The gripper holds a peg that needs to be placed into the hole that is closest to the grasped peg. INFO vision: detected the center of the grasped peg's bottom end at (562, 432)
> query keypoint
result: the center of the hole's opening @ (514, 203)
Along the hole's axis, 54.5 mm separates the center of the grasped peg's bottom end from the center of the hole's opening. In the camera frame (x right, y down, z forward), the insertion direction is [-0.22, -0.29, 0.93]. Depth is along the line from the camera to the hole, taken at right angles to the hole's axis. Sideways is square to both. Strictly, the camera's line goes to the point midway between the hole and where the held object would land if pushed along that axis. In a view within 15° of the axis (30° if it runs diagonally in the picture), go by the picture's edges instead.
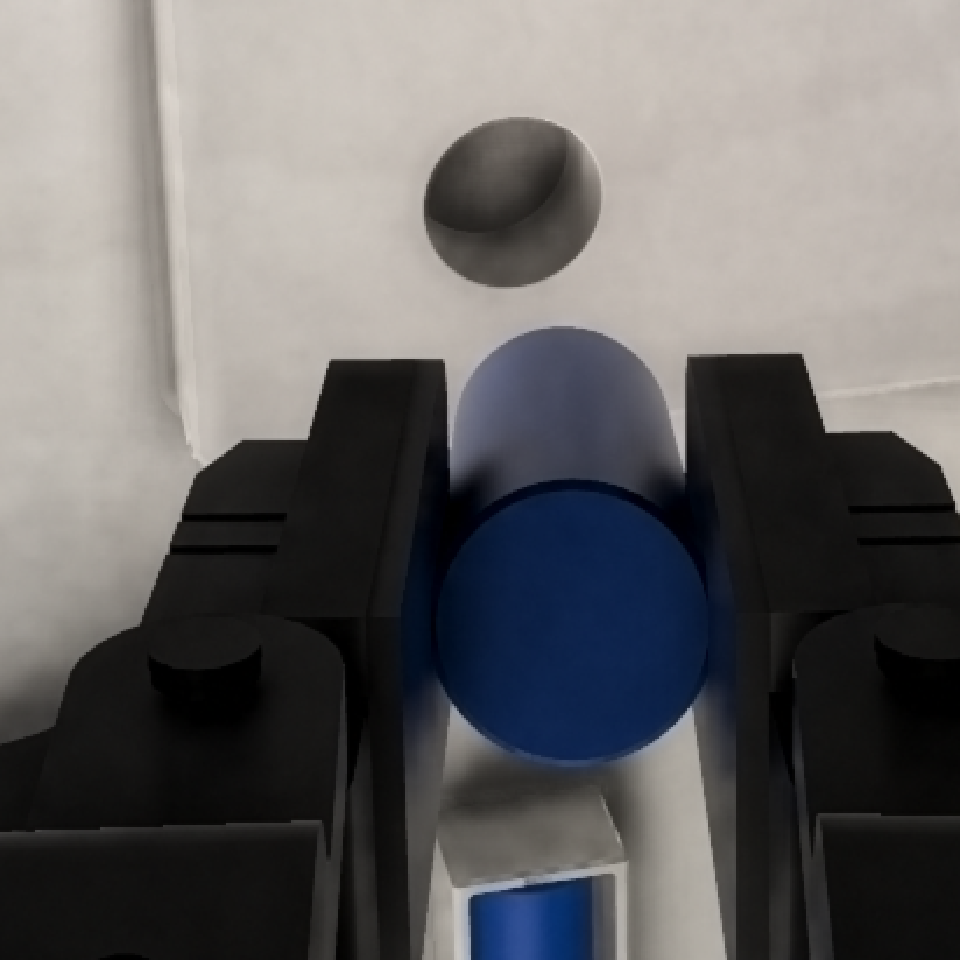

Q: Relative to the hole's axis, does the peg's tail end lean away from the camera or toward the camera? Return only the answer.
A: toward
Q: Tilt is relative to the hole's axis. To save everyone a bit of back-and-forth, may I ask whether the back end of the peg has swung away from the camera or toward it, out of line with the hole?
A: Toward
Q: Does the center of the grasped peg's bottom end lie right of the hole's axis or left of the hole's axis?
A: left
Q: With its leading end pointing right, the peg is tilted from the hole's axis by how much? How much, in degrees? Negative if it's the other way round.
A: 5
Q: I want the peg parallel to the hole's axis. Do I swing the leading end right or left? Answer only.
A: left
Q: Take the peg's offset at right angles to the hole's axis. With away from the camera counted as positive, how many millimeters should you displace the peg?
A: 7.4 mm
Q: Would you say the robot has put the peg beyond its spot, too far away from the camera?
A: No
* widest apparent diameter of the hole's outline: 181 px
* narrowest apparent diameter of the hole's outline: 163 px
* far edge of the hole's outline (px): (553, 274)
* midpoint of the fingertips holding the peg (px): (568, 557)
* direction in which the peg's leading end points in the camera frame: [0.00, -0.04, 1.00]
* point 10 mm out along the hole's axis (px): (538, 243)
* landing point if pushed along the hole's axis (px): (423, 169)
